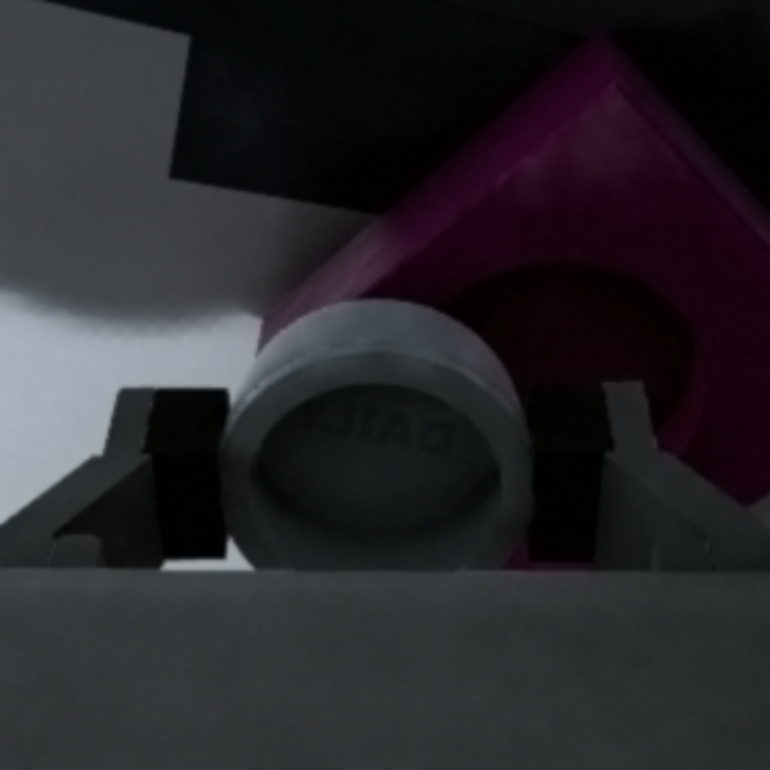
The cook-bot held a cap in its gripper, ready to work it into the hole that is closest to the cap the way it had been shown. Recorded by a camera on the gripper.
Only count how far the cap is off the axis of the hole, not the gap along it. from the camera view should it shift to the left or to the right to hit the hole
to the right
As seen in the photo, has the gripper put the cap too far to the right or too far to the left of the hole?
It has put it too far to the left.
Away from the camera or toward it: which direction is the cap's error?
Toward the camera.
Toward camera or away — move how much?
6 mm away from the camera.
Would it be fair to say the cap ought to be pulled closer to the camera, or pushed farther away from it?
pushed
